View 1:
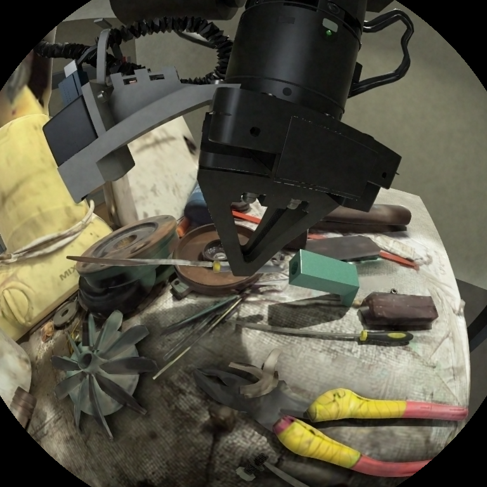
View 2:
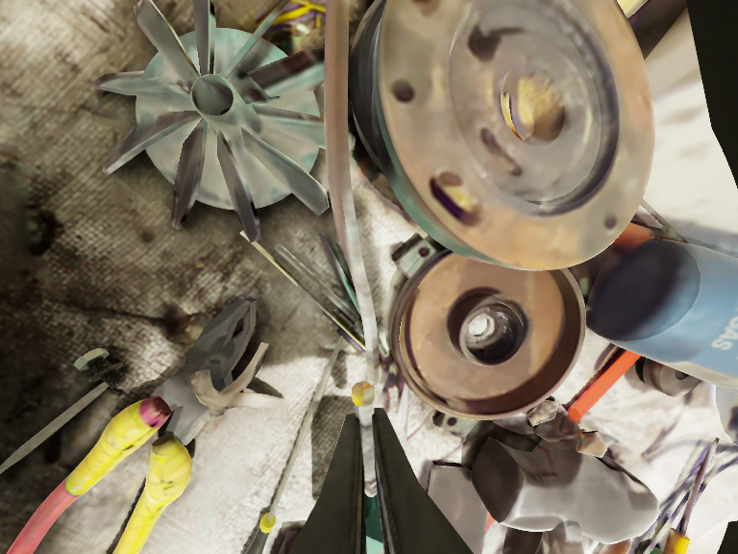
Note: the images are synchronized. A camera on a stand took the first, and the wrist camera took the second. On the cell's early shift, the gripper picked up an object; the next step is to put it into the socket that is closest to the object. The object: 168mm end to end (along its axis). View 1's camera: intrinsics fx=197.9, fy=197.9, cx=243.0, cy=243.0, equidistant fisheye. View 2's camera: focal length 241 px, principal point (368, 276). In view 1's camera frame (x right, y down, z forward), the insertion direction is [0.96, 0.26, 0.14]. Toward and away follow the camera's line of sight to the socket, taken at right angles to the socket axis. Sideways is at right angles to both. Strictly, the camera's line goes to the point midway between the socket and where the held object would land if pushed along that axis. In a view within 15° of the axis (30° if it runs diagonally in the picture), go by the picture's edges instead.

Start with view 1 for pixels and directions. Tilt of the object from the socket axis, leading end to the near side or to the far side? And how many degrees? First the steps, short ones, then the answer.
If it were straight, the object would be seen about 68° from end-on
It's seen about 63° from end-on
Its rear end leans 68 - 63 = 5° to the near side, so its leading end points to the far side
Answer: Far side, 5°
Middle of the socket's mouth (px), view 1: (294, 267)
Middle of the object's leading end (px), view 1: (288, 266)
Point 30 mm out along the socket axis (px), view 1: (255, 258)
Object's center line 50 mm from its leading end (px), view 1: (220, 266)
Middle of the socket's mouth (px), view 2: (363, 502)
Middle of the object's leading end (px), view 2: (371, 491)
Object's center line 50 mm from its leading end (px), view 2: (363, 400)
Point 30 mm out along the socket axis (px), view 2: (376, 462)
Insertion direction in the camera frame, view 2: [-0.17, 0.89, 0.43]
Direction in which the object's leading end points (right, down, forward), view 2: [0.06, 0.94, 0.34]
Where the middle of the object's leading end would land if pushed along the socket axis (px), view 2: (369, 496)
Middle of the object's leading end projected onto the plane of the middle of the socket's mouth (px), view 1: (292, 267)
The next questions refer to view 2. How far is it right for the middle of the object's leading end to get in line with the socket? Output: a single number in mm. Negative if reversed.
-1.8
